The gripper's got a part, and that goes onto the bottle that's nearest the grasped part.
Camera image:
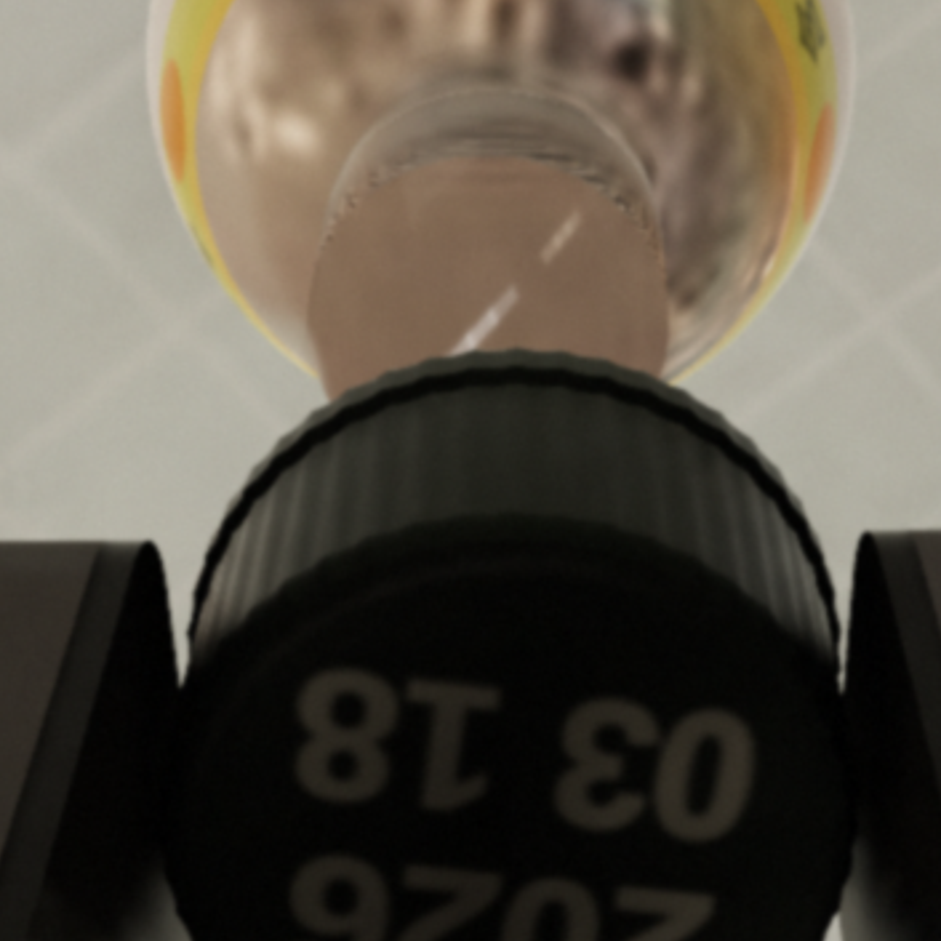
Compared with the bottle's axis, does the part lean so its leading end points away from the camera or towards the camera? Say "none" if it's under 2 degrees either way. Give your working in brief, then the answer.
If it were straight, the part would be seen about 32° from end-on
It's seen about 29° from end-on
Its rear end leans 32 - 29 = 3° towards the camera, so its leading end points away from the camera
=> Away
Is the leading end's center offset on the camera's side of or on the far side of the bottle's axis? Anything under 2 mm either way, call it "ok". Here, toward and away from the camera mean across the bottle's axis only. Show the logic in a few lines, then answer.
Leading end at (517, 643), bottle at (488, 327)
Gap along the axis ≈ 45.8 mm
Pushed straight on, it lands at (521, 288)
Its miss has a component of 40.3 px towards the camera
Scale that way ≈ 13.51 px/mm
Offset = 40.3 / 13.51 = 3.0 mm
=> Camera's side
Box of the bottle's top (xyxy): [306, 155, 669, 488]
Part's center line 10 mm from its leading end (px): (514, 757)
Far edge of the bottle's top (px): (484, 490)
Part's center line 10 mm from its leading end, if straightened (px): (515, 764)
